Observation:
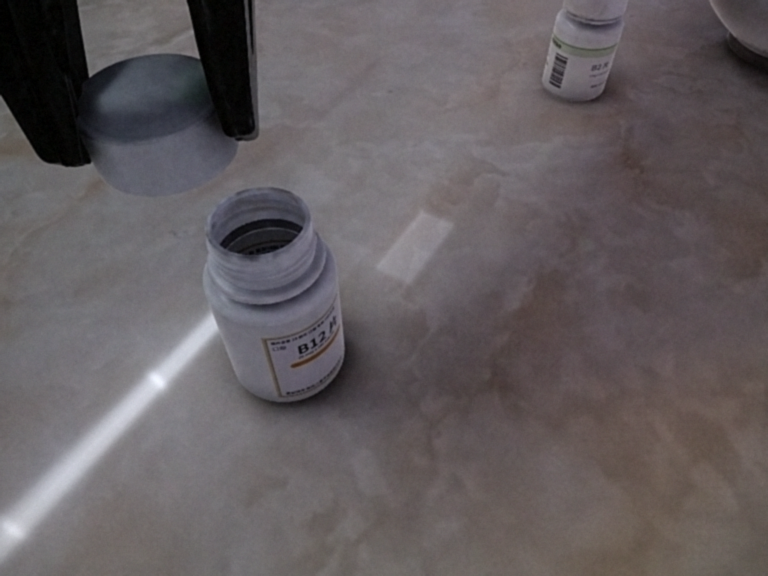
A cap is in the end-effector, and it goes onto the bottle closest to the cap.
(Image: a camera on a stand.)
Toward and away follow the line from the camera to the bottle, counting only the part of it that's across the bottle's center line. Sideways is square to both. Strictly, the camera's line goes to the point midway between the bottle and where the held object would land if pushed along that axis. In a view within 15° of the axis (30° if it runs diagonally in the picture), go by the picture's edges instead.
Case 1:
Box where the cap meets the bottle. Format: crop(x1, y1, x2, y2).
crop(0, 0, 350, 350)
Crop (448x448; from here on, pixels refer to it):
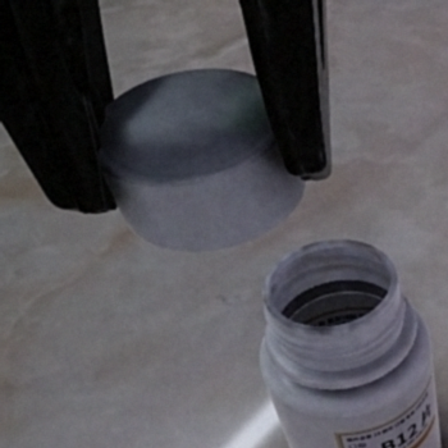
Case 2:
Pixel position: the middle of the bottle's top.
[330, 281]
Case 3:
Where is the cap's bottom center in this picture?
[216, 189]
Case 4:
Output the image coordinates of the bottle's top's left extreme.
[262, 299]
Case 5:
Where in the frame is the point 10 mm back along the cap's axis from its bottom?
[195, 136]
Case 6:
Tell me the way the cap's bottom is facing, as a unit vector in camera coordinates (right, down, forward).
[0.00, 0.60, 0.80]
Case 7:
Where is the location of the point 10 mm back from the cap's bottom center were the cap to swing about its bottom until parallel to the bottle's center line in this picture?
[196, 134]
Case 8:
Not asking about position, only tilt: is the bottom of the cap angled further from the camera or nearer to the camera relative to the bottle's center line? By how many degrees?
3° further
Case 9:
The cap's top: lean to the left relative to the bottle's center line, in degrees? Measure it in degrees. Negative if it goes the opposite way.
1
